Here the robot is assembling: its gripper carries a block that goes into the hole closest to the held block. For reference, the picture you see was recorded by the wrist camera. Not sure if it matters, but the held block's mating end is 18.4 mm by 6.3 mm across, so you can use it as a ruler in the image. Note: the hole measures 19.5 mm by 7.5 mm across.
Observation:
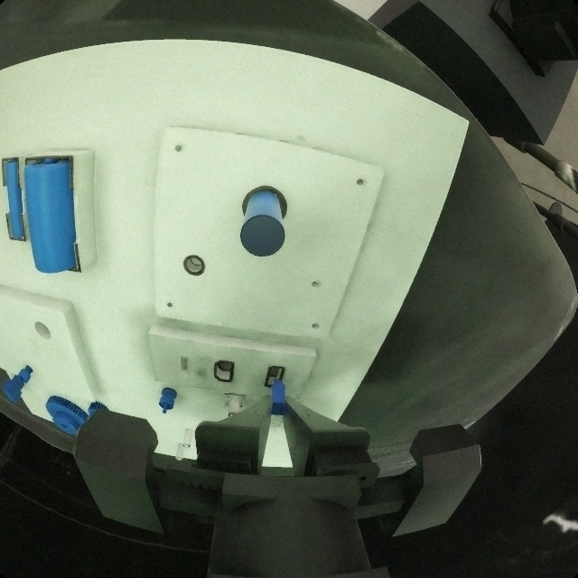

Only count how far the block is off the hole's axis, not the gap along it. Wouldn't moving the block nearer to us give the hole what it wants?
Yes
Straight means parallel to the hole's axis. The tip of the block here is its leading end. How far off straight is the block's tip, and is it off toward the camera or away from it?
23°, away from the camera
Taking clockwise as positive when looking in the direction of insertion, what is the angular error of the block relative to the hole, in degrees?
-5°
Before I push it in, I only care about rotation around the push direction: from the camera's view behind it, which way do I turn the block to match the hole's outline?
Clockwise
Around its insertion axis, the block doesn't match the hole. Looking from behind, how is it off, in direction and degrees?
Counter-clockwise by 5°
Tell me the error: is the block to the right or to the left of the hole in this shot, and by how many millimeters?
To the right, 1 millimeter
